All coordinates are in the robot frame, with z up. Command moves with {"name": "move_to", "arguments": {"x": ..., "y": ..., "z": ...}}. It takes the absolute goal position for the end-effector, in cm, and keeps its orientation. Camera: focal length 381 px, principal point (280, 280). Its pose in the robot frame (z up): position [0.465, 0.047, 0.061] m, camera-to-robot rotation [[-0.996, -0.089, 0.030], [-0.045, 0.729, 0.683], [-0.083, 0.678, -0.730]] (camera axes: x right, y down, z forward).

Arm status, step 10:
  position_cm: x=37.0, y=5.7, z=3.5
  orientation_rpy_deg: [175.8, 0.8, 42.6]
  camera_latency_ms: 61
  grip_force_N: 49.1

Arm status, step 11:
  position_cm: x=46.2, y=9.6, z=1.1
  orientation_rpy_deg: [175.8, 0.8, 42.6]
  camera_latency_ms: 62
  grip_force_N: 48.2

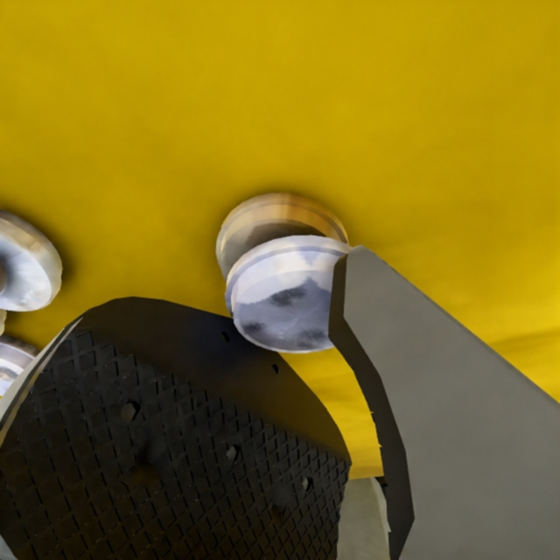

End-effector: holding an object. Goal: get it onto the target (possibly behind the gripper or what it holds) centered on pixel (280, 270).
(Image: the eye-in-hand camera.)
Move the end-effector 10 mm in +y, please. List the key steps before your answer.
Now at x=46.2, y=9.6, z=1.1
Move by x=0.0, y=1.0, z=0.0
x: 46.2 + 0.0 = 46.2
y: 9.6 + 1.0 = 10.6
z: 1.1 + 0.0 = 1.1
So: {"name": "move_to", "arguments": {"x": 46.2, "y": 10.6, "z": 1.1}}
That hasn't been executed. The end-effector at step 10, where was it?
x=37.0, y=5.7, z=3.5
